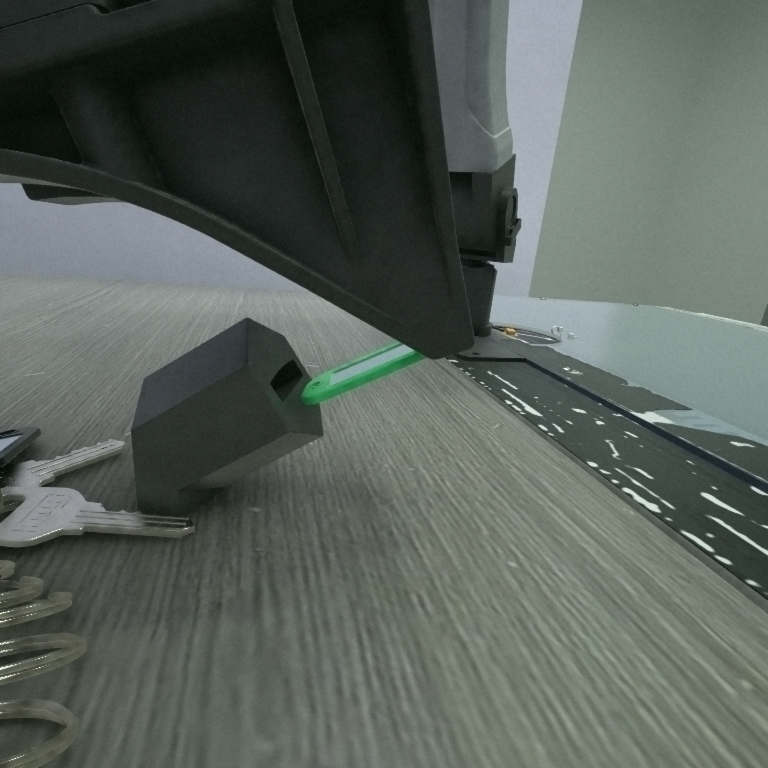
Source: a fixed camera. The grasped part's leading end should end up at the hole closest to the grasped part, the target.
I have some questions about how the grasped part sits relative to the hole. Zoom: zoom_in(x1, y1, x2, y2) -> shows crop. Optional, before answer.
zoom_in(190, 270, 420, 500)
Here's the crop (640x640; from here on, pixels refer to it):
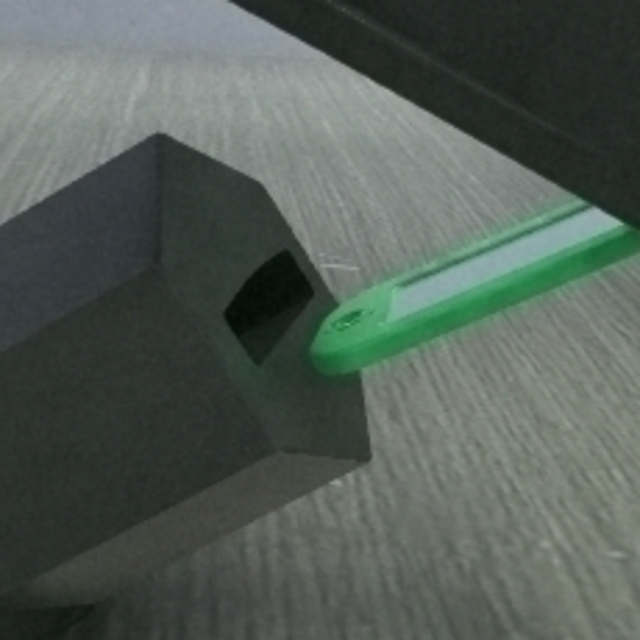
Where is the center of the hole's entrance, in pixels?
(271, 300)
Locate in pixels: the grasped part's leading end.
(318, 344)
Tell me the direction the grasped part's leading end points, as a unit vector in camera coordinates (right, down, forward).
[-0.92, 0.38, 0.10]
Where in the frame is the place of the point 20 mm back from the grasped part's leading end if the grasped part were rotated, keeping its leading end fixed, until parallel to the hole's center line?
(482, 256)
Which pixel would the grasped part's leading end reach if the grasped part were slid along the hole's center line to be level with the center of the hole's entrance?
(292, 358)
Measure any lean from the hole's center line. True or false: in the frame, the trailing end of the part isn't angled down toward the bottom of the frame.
False
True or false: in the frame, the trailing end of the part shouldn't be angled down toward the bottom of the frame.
True
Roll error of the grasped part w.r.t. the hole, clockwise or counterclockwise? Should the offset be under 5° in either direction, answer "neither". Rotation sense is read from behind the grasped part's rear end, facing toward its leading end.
neither
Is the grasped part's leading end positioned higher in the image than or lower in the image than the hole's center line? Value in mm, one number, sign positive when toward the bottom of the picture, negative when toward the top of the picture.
6
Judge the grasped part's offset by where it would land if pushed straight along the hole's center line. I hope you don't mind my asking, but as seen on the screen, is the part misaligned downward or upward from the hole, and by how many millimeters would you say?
Downward, 6 mm
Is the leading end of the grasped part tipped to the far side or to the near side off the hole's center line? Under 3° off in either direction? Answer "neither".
Near side
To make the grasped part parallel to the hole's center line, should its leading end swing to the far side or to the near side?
Far side
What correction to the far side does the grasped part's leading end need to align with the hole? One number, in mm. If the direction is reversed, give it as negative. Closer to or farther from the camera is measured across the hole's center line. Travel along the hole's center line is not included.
3
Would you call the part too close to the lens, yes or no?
Yes
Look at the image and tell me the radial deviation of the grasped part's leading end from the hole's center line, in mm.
7 mm
